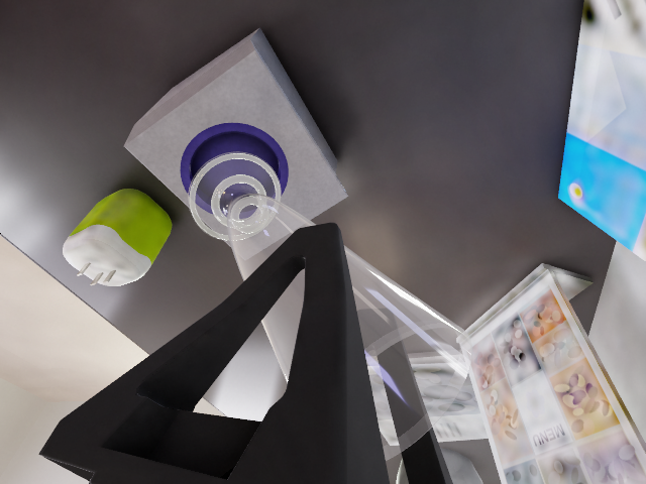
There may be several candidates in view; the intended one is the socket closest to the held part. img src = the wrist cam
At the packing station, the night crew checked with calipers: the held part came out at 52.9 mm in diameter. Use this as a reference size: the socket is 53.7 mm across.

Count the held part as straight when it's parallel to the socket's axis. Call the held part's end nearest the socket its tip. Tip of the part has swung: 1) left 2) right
1
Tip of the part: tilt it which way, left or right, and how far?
14° to the right
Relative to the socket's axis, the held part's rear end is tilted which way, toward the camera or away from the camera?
toward
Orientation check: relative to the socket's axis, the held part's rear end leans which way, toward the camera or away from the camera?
toward
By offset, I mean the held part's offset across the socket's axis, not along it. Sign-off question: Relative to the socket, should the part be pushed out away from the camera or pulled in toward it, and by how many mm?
In toward the camera, 4.7 mm
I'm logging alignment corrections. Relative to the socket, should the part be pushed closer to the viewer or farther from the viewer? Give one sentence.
It should be pushed closer to the viewer.
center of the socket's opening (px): (236, 174)
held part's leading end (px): (236, 198)
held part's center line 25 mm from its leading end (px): (249, 214)
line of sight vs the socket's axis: 26°
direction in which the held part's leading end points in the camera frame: [-0.46, -0.44, 0.77]
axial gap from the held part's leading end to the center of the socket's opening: 19.7 mm
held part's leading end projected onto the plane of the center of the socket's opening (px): (235, 182)
